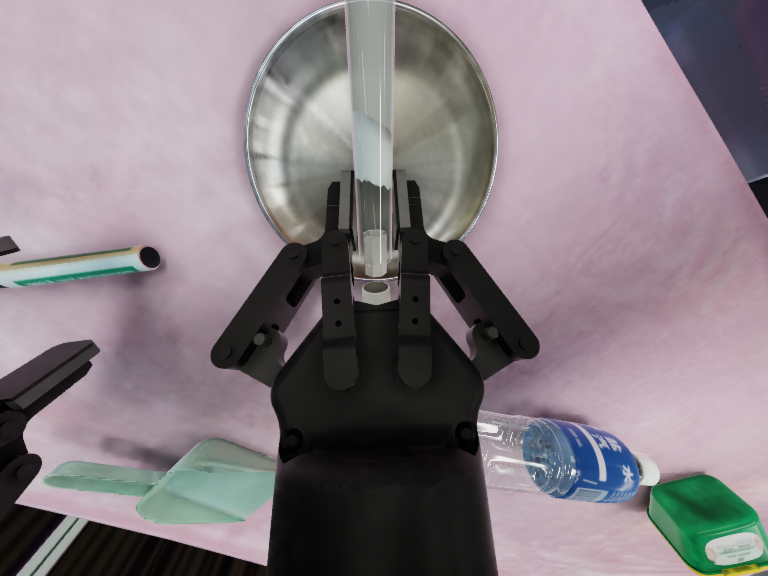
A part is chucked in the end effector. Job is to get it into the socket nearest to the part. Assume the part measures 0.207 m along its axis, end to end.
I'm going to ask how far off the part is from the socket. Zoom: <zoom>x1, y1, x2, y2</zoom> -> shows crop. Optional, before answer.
<zoom>320, 190, 450, 320</zoom>
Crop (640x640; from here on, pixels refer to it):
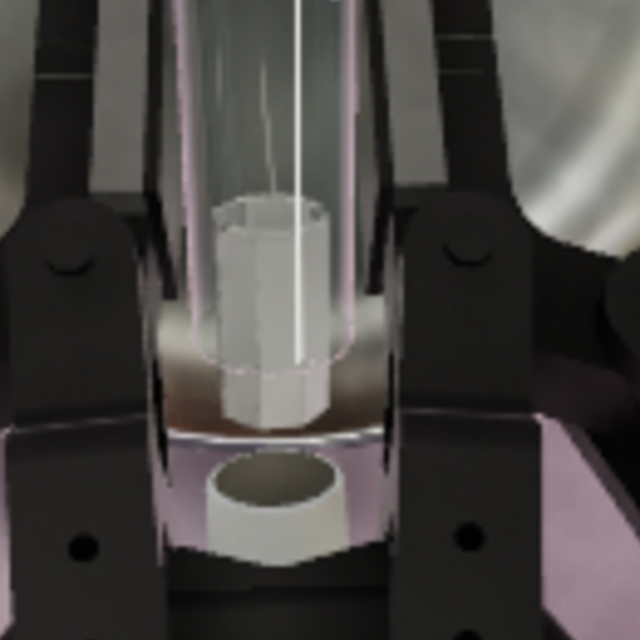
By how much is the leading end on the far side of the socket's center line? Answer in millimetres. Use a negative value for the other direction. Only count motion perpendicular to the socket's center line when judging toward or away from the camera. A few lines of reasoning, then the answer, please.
Leading end at (273, 402), socket at (275, 477)
Gap along the axis ≈ 7.7 mm
Pushed straight in, it lands at (276, 454)
Its miss has a component of 22.9 px to the far side
Scale that way ≈ 3.39 px/mm
Offset = 22.9 / 3.39 = 6.8 mm
So: +6.8
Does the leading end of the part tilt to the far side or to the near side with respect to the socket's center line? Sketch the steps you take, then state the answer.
If it were straight, the part would be seen about 66° from end-on
It's seen about 61° from end-on
Its tail end leans 66 - 61 = 5° to the near side, so its leading end points to the far side
So: Far side
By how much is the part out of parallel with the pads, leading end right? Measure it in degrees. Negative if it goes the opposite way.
0
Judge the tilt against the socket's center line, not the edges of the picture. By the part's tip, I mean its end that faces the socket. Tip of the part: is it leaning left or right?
Left.
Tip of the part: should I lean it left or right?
Right.
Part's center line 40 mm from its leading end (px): (267, 100)
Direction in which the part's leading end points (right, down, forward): [0.00, 0.84, 0.54]
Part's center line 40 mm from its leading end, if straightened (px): (257, 92)
